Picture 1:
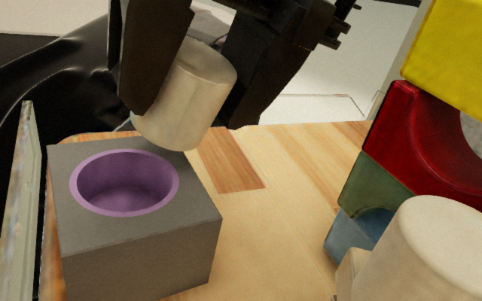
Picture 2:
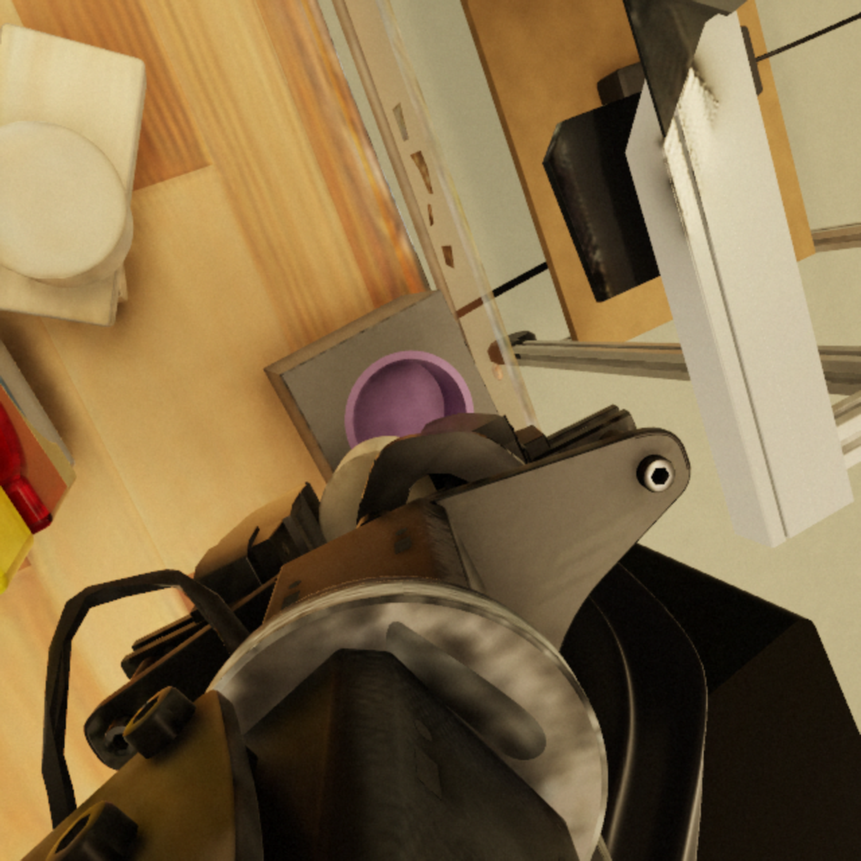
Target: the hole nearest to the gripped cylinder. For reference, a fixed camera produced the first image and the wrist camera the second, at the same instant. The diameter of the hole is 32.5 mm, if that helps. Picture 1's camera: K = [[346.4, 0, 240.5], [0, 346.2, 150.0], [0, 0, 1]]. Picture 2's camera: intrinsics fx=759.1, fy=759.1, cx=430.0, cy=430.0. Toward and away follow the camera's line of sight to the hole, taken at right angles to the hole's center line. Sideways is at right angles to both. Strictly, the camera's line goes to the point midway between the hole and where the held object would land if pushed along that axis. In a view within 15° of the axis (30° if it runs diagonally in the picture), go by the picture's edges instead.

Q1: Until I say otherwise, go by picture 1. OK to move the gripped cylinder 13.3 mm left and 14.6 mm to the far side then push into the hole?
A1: No. That move goes the wrong way. Tilt the gripped cylinder's rear end 16° left and 5° to the far side, pivoting on its leading end. Shift the gripped cylinder 13.3 mm left and 14.6 mm to the near side. Then slide it straight in.
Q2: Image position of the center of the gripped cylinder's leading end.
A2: (167, 125)
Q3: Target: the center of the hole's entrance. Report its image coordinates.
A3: (126, 178)
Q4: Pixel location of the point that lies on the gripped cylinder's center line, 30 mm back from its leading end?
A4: (199, 58)
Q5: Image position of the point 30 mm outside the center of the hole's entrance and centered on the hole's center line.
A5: (127, 104)
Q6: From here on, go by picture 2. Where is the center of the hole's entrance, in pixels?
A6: (411, 418)
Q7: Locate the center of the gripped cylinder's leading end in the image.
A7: (388, 491)
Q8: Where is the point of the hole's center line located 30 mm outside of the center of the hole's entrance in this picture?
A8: (449, 431)
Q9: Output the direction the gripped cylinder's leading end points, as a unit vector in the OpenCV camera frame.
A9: [-0.03, -0.09, 1.00]
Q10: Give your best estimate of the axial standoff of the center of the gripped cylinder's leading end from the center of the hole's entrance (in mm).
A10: 14.4 mm
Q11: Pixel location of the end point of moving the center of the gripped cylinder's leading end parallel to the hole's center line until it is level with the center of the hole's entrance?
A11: (374, 481)
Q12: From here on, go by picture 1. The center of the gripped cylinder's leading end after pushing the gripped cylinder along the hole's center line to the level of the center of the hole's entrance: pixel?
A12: (164, 156)
